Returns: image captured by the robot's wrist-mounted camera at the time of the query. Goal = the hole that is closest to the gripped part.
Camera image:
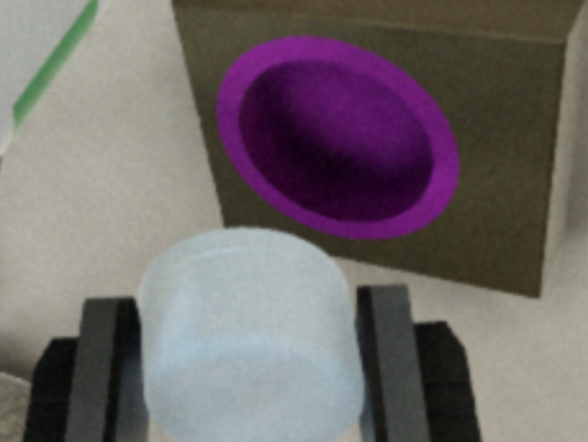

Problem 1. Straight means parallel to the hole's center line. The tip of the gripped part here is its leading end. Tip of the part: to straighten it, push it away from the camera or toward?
Toward
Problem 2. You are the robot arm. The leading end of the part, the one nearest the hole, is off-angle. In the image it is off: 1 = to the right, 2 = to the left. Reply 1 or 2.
2
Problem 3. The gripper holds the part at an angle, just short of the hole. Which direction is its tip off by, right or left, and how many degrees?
Left, 22.9 degrees
